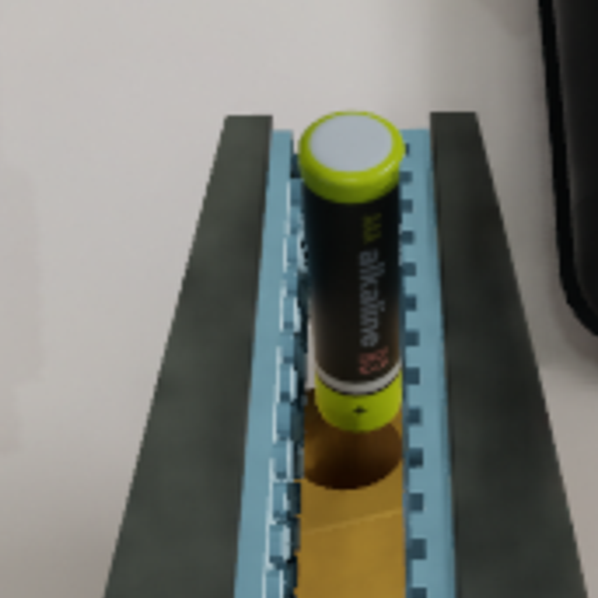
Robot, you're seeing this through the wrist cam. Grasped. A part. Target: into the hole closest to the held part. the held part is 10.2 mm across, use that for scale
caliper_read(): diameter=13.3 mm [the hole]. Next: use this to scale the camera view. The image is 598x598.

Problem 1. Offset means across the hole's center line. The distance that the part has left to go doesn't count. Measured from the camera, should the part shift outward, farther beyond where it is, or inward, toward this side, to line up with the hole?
Inward
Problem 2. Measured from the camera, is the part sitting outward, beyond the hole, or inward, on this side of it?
Outward
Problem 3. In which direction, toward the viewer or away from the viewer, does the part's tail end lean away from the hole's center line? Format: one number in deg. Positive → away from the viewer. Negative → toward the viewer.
-12
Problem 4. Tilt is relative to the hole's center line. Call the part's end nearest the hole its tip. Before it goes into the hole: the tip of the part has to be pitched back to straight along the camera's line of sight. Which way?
Toward the lens
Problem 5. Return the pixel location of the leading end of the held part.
(358, 404)
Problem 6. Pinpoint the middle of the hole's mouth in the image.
(347, 449)
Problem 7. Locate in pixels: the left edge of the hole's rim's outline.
(290, 452)
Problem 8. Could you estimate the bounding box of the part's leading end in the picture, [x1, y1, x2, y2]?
[317, 370, 400, 438]
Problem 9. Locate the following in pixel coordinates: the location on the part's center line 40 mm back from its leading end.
(351, 173)
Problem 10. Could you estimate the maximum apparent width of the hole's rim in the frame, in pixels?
112 px
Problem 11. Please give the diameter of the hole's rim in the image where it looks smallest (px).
79 px
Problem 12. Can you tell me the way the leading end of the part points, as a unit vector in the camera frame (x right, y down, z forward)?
[0.06, 0.61, 0.79]
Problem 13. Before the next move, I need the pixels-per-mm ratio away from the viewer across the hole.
6.0
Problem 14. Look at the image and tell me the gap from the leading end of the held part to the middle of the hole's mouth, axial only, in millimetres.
1 mm
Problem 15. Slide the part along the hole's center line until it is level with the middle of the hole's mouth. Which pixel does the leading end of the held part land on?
(359, 410)
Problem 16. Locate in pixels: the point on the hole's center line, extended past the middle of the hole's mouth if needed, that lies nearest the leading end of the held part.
(346, 443)
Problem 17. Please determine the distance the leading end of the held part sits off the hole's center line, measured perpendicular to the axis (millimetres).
7 mm
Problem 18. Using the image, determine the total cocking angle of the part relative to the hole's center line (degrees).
12 deg
